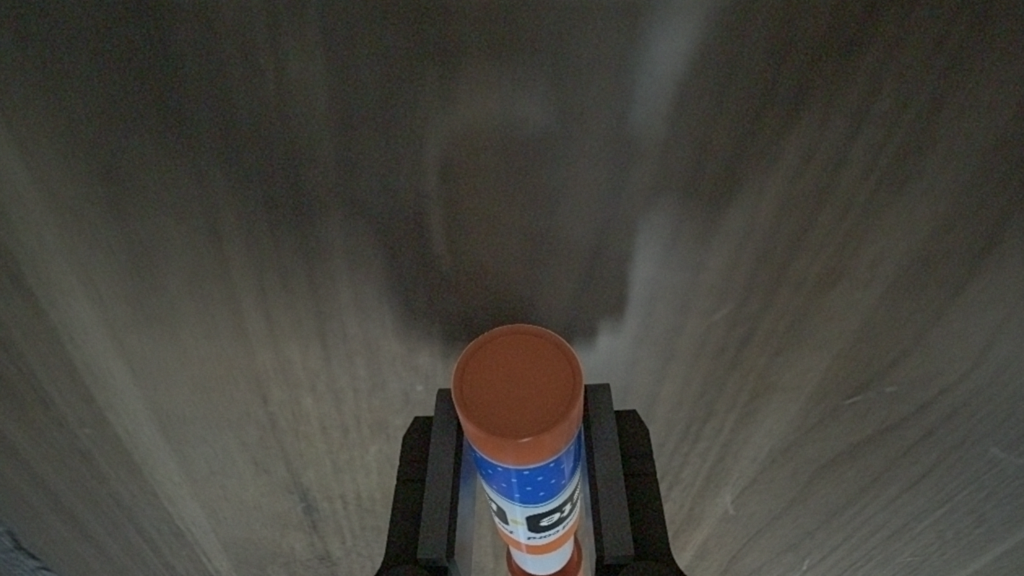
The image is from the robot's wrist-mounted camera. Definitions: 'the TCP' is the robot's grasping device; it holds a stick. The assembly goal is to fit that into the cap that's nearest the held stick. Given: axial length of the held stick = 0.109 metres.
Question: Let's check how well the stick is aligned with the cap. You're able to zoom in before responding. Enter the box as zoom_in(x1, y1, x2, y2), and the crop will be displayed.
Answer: zoom_in(400, 316, 660, 576)
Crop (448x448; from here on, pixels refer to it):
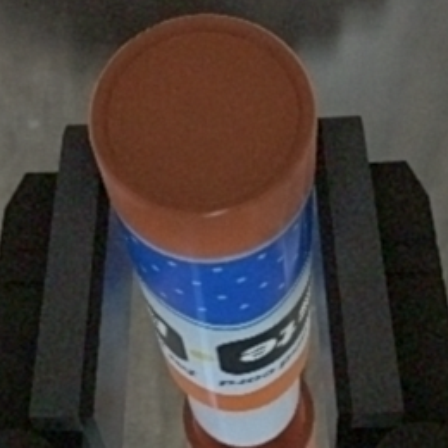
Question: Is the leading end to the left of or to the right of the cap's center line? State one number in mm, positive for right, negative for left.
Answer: 0
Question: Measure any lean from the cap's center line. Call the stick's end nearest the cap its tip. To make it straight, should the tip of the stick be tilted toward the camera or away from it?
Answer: The tip should be tilted 10° toward the camera.
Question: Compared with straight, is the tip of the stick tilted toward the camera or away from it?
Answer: The tip is tilted 10° away from the camera.
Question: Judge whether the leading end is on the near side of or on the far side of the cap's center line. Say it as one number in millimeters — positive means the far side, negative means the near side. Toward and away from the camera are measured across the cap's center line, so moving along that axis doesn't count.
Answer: 2
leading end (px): x=243, y=386
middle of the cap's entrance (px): x=248, y=411
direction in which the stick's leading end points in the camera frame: [0.08, 0.59, 0.80]
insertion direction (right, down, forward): [0.08, 0.72, 0.69]
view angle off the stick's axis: 15 degrees
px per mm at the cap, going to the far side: 5.3
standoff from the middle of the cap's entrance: 7 mm
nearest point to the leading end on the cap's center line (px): x=246, y=395
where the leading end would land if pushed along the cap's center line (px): x=245, y=402
